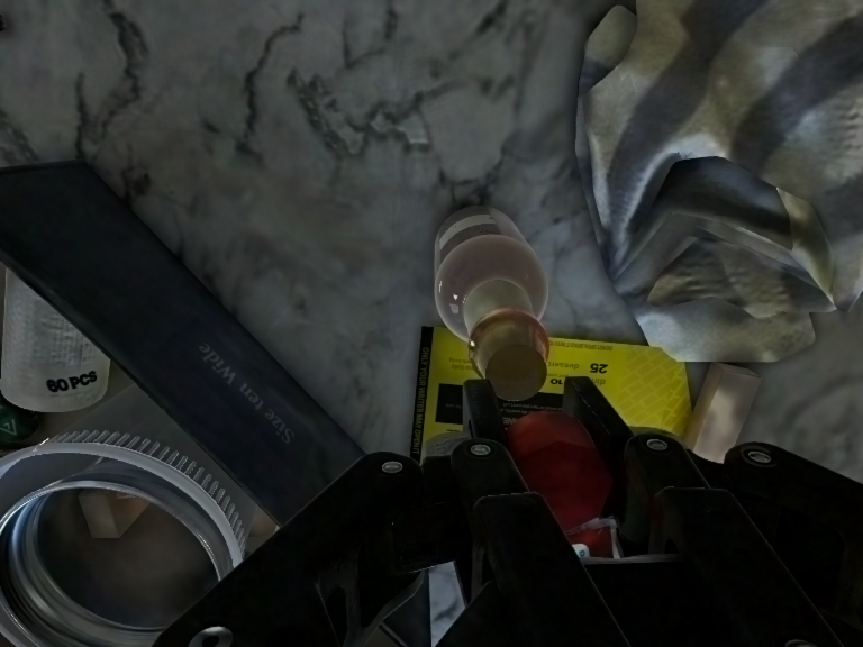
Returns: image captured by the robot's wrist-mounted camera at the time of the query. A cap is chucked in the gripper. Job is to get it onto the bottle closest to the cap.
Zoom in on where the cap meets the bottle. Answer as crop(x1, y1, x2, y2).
crop(430, 330, 680, 580)
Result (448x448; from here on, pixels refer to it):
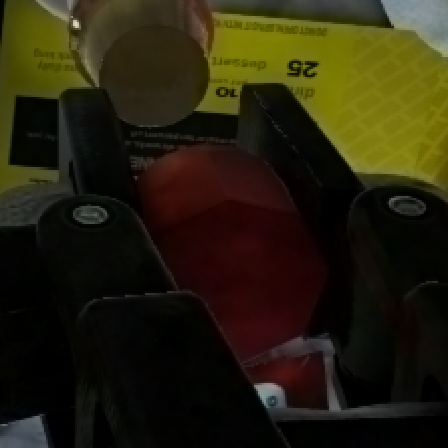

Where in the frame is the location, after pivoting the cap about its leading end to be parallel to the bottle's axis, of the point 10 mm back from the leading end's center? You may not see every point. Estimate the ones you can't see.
(218, 265)

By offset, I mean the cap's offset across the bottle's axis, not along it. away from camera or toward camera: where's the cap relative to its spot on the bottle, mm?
away from camera, 7 mm

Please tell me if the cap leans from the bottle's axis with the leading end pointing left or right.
left

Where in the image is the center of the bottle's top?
(154, 77)

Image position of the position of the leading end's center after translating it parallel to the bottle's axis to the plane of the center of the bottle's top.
(169, 112)

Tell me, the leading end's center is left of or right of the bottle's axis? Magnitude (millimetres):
right, 1 mm

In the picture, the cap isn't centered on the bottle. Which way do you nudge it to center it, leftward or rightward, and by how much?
Leftward, 1 mm

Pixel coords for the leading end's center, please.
(204, 222)

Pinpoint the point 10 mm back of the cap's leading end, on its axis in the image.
(223, 264)

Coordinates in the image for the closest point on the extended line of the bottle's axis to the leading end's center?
(185, 181)

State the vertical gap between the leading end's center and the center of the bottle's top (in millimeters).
34 mm

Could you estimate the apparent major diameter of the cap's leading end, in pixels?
175 px

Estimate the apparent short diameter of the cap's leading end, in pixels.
150 px

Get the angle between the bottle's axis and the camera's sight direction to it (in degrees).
25°
